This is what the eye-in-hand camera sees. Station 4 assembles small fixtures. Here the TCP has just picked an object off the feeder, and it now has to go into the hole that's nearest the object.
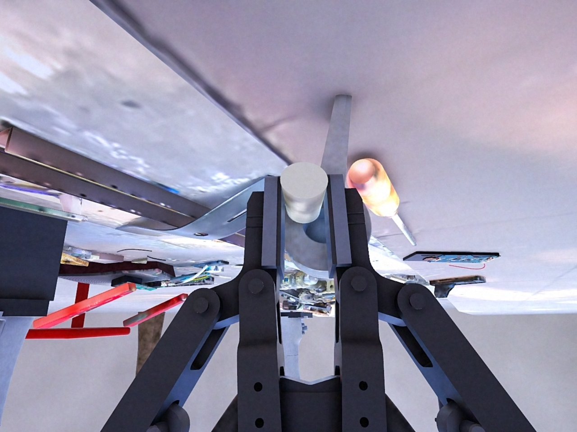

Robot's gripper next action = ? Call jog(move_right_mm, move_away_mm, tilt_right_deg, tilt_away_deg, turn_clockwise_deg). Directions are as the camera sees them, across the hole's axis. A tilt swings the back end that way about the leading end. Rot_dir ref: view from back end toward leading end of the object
jog(9.4, -8.0, -4, 1, 0)

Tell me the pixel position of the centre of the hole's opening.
x=324, y=225

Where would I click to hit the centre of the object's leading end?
x=303, y=210

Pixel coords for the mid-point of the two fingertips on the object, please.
x=304, y=200

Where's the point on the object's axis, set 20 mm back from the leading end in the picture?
x=303, y=196

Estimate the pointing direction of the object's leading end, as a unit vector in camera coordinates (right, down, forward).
[0.03, 0.28, 0.96]

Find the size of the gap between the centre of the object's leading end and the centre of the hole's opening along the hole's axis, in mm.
2.6 mm

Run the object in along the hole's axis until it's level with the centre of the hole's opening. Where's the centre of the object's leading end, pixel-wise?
x=303, y=212
